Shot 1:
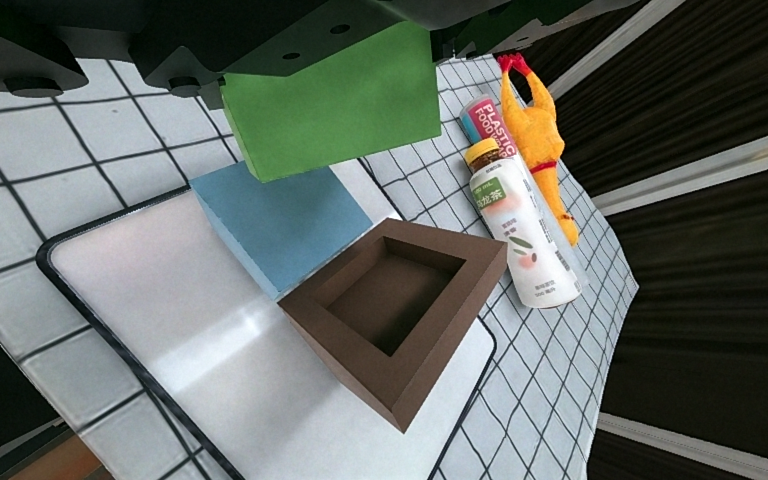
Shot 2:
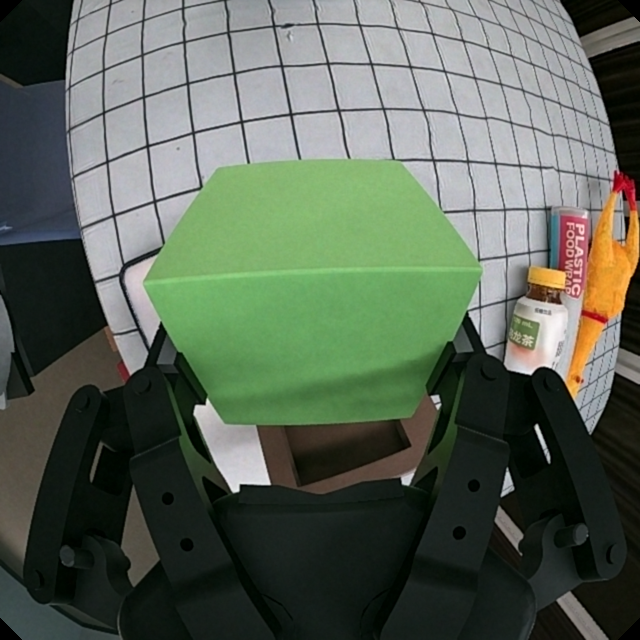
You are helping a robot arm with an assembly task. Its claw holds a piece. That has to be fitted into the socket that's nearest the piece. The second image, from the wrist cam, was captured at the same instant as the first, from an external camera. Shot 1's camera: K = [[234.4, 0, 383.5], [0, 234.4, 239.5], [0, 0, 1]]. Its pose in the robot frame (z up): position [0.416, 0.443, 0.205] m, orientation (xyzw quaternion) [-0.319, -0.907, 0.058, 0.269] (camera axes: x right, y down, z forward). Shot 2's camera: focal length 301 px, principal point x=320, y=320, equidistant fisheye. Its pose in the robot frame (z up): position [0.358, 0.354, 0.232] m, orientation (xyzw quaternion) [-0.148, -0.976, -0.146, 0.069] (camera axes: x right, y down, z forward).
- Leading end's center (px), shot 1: x=334, y=157
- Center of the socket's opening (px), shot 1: x=385, y=278
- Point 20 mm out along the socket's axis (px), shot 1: x=376, y=254
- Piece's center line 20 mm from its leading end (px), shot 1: x=320, y=110
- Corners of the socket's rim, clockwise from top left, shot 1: x=308, y=296, x=382, y=235, x=467, y=259, x=390, y=357
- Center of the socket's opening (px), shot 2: x=336, y=416
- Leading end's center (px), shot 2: x=315, y=349
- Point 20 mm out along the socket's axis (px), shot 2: x=333, y=405
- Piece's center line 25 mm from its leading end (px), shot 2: x=313, y=308
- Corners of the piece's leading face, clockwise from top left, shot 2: x=244, y=297, x=381, y=291, x=412, y=417, x=224, y=425
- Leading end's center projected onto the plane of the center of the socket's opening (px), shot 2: x=331, y=412
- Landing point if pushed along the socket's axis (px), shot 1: x=378, y=278
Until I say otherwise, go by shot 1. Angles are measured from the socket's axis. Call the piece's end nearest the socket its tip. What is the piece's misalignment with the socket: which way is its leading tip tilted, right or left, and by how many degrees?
Left, 4 degrees
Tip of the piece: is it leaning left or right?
Left.
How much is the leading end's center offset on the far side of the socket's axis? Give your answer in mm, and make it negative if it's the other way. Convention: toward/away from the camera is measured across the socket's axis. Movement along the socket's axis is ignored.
2.3
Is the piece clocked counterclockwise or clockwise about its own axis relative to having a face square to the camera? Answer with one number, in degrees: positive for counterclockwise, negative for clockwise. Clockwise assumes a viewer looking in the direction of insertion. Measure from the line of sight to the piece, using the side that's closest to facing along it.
19
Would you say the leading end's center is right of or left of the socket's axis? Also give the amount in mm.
4.1 mm left
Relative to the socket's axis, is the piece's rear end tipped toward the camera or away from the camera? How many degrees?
7 degrees away
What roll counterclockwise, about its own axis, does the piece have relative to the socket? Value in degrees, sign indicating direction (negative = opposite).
-15
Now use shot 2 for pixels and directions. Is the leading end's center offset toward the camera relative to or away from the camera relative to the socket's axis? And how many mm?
3.9 mm away
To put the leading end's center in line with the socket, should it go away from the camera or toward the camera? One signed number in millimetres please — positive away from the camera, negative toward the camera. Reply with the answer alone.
-3.9
